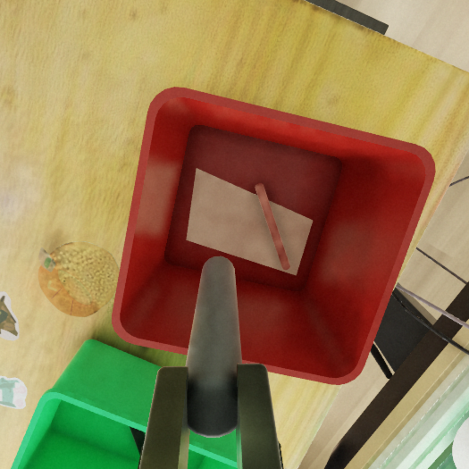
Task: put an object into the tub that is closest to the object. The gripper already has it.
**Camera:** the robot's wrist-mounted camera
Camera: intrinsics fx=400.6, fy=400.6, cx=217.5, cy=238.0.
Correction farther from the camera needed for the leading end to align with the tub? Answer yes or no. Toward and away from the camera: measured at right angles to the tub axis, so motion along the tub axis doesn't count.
no

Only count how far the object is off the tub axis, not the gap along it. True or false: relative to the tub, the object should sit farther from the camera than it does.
False

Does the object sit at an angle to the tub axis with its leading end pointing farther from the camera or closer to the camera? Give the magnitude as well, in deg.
farther, 2 deg

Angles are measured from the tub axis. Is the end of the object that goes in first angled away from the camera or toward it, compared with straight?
away

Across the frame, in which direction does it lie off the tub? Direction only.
left

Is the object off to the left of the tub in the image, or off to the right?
It's off to the left.

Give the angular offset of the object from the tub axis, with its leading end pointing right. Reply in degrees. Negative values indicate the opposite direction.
0

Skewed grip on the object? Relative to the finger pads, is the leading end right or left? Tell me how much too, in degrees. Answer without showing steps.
right, 1 deg
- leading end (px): [218, 270]
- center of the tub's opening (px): [265, 250]
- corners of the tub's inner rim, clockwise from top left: [161, 91], [433, 157], [350, 381], [117, 331]
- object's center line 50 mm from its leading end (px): [216, 313]
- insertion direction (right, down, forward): [0.02, -0.26, 0.96]
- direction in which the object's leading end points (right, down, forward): [0.02, -0.23, 0.97]
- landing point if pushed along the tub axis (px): [218, 267]
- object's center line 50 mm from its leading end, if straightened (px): [216, 317]
